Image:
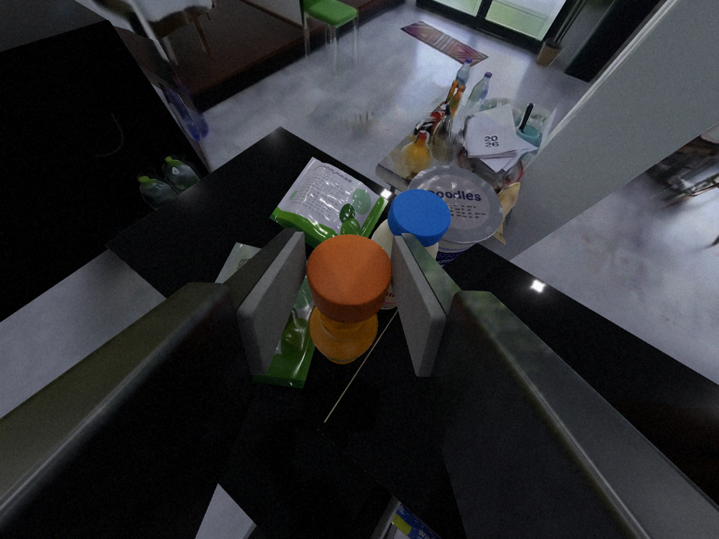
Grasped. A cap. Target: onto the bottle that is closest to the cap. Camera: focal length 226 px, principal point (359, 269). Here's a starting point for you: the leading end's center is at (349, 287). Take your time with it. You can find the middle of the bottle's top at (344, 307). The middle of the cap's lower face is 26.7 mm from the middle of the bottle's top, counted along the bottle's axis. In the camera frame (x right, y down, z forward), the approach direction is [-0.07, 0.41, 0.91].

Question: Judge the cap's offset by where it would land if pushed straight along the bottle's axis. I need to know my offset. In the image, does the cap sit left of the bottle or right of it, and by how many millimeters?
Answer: Right of it, 1.5 mm
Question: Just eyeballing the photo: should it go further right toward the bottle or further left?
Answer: It should go further left.
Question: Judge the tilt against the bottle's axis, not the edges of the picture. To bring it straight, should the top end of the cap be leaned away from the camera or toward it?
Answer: Lean it 8 degrees toward the camera.
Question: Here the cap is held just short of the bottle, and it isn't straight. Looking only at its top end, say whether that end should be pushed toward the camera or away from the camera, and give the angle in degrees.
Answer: Toward the camera, 8°
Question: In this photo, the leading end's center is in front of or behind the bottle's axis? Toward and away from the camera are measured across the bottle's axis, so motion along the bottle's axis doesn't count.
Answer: behind
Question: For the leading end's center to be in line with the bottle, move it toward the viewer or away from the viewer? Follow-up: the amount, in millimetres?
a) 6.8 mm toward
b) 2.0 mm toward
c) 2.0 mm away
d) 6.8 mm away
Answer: b
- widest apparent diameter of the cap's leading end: 75 px
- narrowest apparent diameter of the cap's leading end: 67 px
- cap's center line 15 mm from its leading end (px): (349, 269)
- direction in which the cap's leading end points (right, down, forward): [-0.06, 0.53, 0.84]
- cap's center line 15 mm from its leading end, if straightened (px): (350, 274)
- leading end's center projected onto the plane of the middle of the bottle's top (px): (347, 304)
